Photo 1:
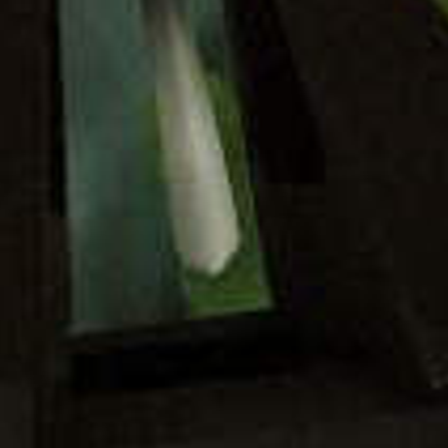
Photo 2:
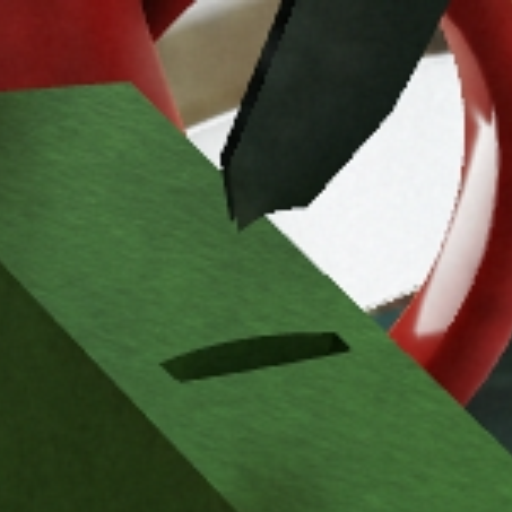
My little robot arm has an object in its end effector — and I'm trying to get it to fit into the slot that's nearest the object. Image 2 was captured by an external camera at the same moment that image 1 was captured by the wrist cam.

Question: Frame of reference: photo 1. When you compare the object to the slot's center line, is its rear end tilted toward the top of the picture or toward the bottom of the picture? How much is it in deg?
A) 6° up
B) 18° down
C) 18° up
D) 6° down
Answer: C
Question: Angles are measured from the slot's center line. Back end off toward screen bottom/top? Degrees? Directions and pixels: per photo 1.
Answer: Toward screen top, 18°
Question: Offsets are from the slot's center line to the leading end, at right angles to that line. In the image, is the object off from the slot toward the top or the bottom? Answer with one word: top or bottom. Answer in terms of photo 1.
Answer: bottom
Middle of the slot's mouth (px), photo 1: [224, 241]
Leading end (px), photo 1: [214, 271]
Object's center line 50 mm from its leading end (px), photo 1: [194, 171]
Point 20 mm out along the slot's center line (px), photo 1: [209, 231]
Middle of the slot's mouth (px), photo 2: [255, 353]
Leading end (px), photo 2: [266, 212]
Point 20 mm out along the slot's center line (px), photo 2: [348, 100]
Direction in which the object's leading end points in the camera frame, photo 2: [-0.41, 0.43, 0.81]
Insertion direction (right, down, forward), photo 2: [-0.38, 0.69, 0.61]
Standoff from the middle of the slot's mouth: 6.3 mm
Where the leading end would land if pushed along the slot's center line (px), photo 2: [239, 287]
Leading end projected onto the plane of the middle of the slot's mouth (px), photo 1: [218, 273]
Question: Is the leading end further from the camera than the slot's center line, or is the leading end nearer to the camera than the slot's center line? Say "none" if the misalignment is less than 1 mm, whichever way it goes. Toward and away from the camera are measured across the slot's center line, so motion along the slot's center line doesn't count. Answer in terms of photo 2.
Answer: Further
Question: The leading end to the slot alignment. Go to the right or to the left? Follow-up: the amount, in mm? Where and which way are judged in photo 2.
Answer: Right, 2.5 mm
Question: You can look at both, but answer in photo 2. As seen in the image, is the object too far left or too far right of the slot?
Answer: Too far left
